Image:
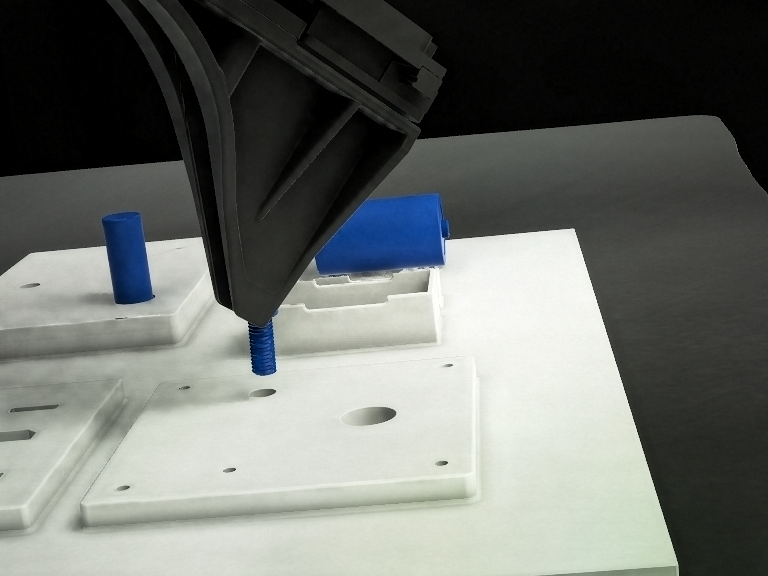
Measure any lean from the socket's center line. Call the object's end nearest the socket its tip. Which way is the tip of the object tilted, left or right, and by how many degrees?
Left, 2 degrees

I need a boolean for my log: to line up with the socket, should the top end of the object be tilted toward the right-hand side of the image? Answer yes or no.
no

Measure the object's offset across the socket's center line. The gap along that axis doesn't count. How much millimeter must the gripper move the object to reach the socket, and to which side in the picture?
2 mm to the left

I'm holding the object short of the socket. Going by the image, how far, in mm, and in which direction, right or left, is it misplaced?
2 mm, right

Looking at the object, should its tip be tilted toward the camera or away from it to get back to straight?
toward

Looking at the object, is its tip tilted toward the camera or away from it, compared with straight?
away

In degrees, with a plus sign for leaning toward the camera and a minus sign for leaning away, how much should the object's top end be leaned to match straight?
-7°

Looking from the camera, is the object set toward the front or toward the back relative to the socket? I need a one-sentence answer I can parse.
It is set toward the front.
